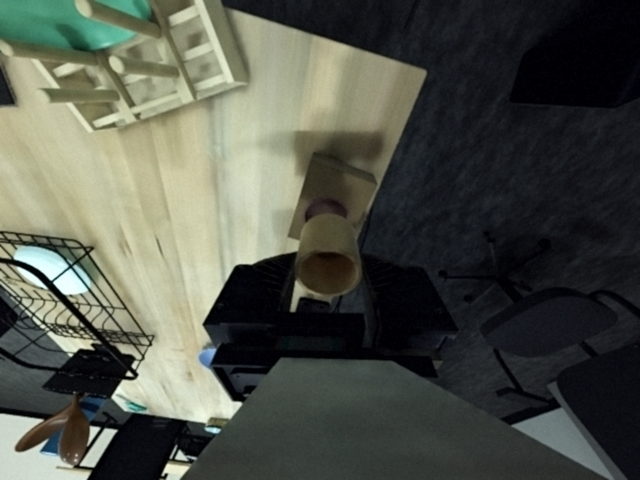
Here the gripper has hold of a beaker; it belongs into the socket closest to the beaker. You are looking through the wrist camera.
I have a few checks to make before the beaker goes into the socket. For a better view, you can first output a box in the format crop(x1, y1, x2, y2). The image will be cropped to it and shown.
crop(230, 120, 390, 280)
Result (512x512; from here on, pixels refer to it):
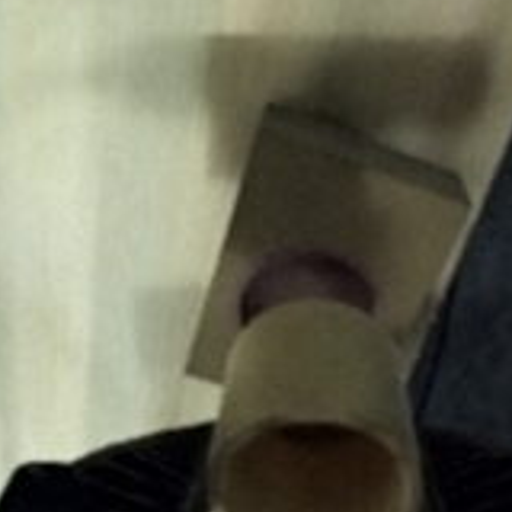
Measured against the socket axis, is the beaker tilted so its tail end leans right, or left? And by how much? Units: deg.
right, 2°
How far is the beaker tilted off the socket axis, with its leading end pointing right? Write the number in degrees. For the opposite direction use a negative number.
-2
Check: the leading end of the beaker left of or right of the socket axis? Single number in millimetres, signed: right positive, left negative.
+3.6
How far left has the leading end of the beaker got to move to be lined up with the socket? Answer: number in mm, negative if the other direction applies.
+3.6
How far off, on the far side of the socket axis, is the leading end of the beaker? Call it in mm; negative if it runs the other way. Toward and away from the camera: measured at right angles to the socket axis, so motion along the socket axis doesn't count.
-12.8
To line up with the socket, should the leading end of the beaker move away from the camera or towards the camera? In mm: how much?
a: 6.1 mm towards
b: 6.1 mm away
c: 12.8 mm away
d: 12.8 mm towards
c
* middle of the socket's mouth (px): x=308, y=316
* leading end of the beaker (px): x=314, y=374
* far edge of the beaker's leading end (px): x=309, y=440
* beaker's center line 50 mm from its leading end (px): x=313, y=478
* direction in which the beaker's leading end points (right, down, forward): [0.04, -0.58, 0.81]
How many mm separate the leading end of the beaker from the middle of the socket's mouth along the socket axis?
Can't tell exactly at this size: about 45 to 74 mm. A closer look would settle it.
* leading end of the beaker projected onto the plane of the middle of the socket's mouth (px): x=318, y=290
